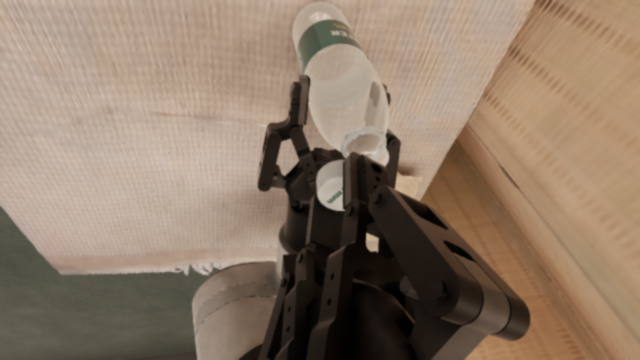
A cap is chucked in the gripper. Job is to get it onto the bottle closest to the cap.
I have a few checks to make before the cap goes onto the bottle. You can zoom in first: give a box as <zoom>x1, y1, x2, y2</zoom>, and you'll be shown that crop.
<zoom>240, 60, 430, 250</zoom>
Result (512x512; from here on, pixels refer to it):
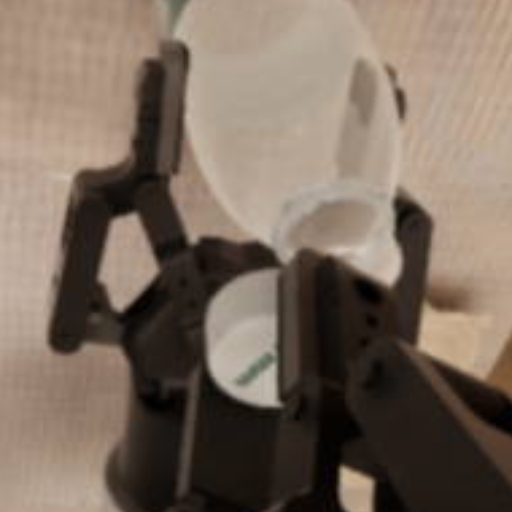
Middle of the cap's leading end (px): (276, 319)
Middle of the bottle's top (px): (349, 272)
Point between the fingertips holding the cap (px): (282, 350)
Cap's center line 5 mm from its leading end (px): (277, 336)
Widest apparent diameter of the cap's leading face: 141 px
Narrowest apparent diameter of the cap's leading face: 98 px
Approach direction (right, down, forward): [-0.14, -0.72, 0.68]
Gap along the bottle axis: 19 mm
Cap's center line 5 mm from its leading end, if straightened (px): (280, 336)
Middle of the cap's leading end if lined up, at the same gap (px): (370, 329)
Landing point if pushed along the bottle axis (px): (261, 261)

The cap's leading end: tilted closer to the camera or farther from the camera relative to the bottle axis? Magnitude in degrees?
3° farther

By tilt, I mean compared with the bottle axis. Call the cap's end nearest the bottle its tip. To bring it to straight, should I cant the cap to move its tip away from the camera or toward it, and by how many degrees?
Tip toward the camera, 3°

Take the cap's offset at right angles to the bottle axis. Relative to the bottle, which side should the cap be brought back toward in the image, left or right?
Right

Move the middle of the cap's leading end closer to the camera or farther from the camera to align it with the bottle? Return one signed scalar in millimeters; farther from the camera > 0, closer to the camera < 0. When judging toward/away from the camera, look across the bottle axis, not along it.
13
